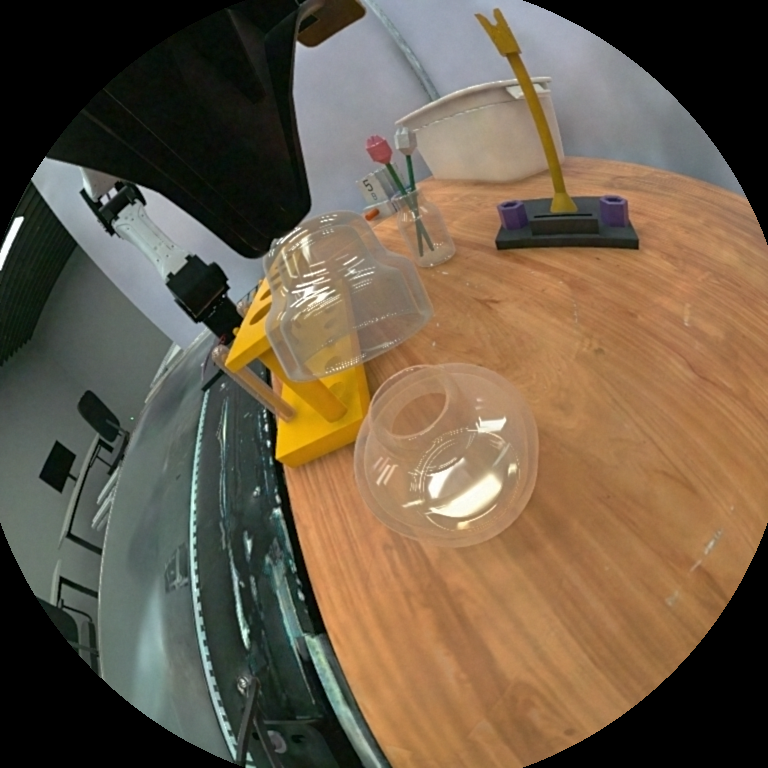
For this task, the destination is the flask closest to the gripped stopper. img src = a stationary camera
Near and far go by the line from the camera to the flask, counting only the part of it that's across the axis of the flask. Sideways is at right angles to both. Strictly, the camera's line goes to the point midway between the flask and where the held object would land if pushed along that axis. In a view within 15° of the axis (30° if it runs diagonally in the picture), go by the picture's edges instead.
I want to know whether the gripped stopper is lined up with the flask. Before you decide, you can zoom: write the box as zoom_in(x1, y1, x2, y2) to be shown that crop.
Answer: zoom_in(230, 180, 590, 540)
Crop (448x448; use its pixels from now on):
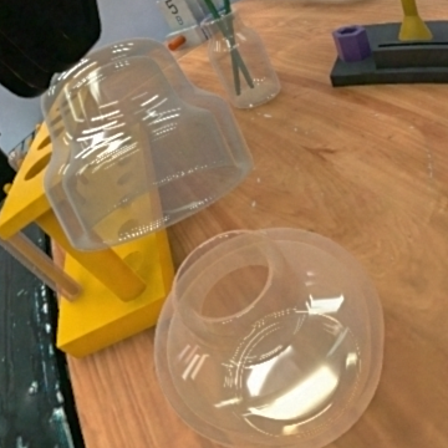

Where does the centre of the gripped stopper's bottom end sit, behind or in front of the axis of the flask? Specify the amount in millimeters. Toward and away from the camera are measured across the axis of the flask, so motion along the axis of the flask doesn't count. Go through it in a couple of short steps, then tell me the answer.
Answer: Leading end at [161, 201], flask at [222, 273]
Gap along the axis ≈ 26.4 mm
Pushed straight on, it lands at [216, 275]
Its miss has a component of 2.2 px away from the viewer
Scale that way ≈ 2.98 px/mm
Offset = 2.2 / 2.98 = 0.7 mm
Answer: Behind, 0.7 mm

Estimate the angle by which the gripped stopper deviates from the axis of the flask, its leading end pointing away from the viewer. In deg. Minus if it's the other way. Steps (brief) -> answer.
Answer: If it were straight, the gripped stopper would be seen about 58° from end-on
It's seen about 78° from end-on
Its back end leans 78 - 58 = 20° away from the viewer, so its leading end points toward the viewer
Answer: -20

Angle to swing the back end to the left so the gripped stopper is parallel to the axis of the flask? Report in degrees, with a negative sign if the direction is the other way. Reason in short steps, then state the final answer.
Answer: Leading end at [161, 201]
30 mm back along its center line: [97, 62]
If it were straight, that would be at [68, 76]
The difference has a component of 33.6 px to the right
At about 5.79 px/mm, that's 33.6 / 5.79 = 5.8 mm
Its back end leans asin(5.8 / 30) = 11° that way, so its leading end points to the left
Answer: +11
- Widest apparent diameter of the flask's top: 119 px
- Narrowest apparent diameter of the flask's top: 87 px
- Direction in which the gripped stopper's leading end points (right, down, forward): [0.39, 0.84, 0.37]
